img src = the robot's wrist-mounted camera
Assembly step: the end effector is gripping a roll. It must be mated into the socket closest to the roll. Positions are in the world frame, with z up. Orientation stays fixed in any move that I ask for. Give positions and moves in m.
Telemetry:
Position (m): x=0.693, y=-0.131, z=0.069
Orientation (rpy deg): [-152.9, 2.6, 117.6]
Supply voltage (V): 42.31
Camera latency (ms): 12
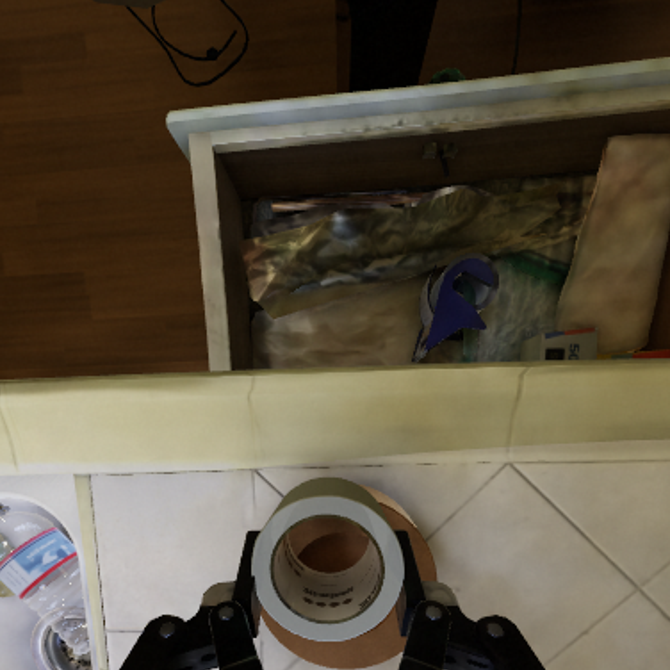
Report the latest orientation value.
[-152.9, 2.6, 117.6]
